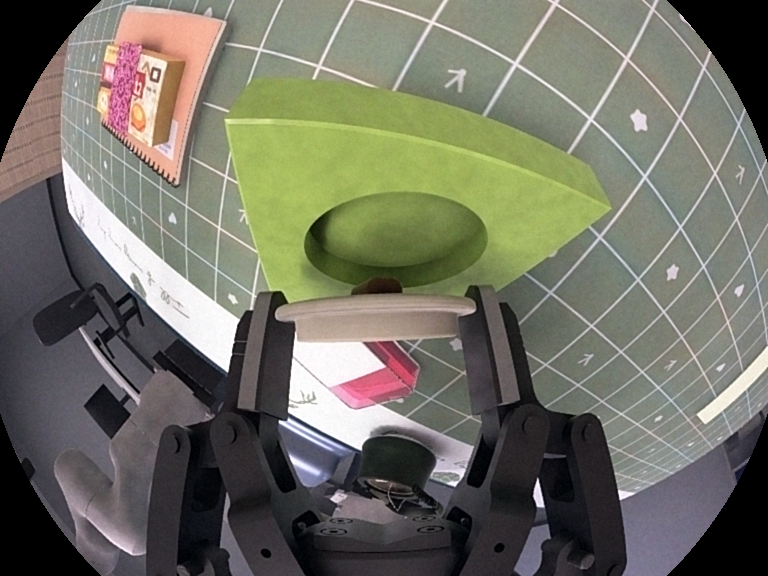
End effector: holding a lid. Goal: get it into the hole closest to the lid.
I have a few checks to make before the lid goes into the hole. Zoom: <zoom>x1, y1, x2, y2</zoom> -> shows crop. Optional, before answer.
<zoom>260, 50, 640, 430</zoom>
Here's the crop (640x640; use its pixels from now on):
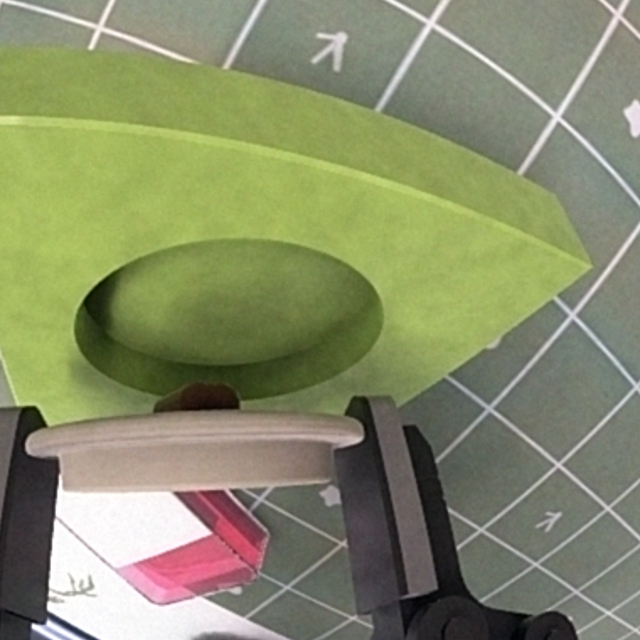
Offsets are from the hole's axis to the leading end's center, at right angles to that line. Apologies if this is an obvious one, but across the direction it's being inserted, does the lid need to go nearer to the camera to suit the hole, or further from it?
further
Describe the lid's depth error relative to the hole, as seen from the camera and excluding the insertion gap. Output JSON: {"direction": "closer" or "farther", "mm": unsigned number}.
{"direction": "closer", "mm": 3.5}
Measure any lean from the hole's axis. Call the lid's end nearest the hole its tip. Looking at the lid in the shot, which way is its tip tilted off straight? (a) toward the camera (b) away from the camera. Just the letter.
a
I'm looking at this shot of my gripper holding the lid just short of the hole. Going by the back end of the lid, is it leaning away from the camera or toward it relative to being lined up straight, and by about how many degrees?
Away from the camera, 12.2°
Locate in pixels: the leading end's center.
x=193, y=390
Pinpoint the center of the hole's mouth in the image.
x=230, y=342
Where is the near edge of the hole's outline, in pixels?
x=233, y=238
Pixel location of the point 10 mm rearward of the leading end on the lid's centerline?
x=195, y=444
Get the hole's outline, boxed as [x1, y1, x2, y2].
[74, 238, 383, 401]
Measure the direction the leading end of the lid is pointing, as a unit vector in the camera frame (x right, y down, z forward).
[-0.04, -0.98, 0.18]
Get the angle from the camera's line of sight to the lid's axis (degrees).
78.3
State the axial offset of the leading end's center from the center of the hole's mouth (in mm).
11.9
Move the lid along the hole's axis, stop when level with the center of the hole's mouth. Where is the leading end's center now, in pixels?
x=192, y=335
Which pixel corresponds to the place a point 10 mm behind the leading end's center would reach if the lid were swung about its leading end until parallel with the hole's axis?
x=193, y=442
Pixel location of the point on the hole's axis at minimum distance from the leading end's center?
x=233, y=396
